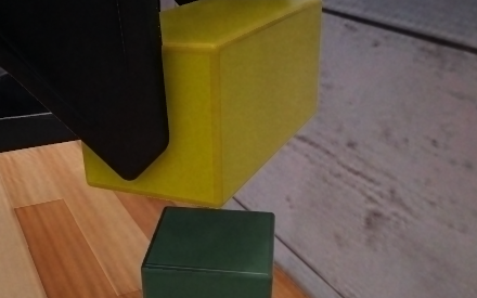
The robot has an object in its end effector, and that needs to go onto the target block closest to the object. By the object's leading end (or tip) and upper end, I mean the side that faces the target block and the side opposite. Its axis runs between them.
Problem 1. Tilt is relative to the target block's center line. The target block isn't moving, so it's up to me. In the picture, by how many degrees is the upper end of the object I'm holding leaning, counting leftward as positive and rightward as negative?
2.1°
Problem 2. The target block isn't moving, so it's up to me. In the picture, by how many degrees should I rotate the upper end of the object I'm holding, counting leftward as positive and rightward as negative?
-2.1°
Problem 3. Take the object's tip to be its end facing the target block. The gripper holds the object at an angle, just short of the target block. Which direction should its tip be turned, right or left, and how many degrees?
Left, 2.1 degrees
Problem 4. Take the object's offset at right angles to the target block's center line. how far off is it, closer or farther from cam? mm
farther, 3 mm
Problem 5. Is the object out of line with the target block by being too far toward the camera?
No
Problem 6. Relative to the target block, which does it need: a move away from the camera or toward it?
toward
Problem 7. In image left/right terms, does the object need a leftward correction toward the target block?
Yes
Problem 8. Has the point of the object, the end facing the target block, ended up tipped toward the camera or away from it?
Toward the camera
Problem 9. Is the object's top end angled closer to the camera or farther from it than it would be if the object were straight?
It's angled farther from the camera.
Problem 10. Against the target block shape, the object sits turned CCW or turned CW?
CW
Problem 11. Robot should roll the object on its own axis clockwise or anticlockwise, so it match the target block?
anticlockwise
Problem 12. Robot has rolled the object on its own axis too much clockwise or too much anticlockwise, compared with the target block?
clockwise
